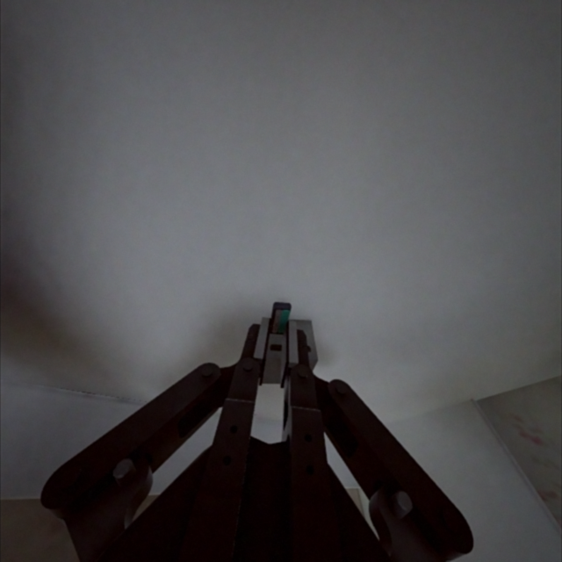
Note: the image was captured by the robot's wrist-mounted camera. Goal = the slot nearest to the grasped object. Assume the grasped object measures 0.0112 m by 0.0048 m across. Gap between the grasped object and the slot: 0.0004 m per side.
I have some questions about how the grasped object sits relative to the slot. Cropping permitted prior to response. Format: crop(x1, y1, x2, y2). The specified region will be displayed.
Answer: crop(230, 280, 330, 380)
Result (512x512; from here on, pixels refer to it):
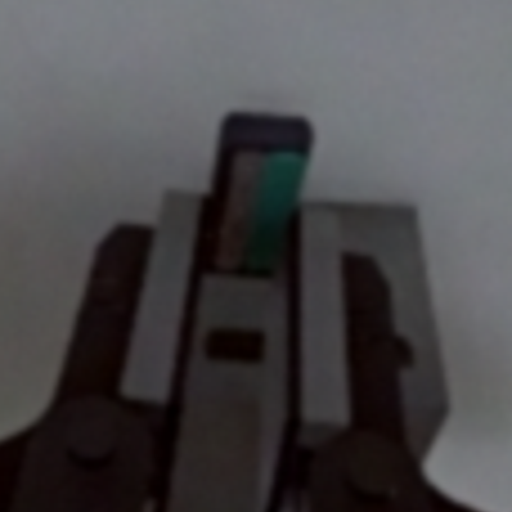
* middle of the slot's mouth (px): [240, 345]
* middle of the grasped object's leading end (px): [237, 261]
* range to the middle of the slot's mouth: 17.8 cm

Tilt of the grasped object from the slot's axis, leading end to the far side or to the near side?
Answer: far side
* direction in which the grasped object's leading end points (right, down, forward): [-0.11, 0.60, 0.79]
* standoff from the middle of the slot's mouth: 0.0212 m
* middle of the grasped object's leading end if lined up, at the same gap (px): [256, 268]
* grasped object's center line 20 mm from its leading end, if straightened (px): [253, 175]

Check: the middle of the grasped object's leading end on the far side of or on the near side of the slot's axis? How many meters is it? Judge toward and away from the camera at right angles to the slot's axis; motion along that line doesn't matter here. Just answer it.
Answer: far side, 0.0005 m
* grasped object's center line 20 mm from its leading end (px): [251, 199]
